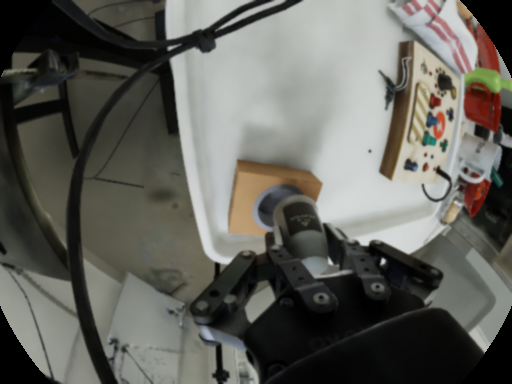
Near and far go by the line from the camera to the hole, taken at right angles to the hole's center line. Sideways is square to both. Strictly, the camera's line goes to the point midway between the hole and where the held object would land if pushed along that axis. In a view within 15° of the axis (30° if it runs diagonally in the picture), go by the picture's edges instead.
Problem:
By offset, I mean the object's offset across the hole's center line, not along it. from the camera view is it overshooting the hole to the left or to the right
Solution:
to the right
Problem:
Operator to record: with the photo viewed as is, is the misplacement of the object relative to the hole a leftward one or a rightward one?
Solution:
Rightward
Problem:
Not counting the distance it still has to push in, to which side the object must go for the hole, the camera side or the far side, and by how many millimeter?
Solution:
To the camera side, 6.8 mm.
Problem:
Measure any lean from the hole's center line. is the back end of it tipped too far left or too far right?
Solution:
left
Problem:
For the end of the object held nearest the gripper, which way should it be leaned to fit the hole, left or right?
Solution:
right
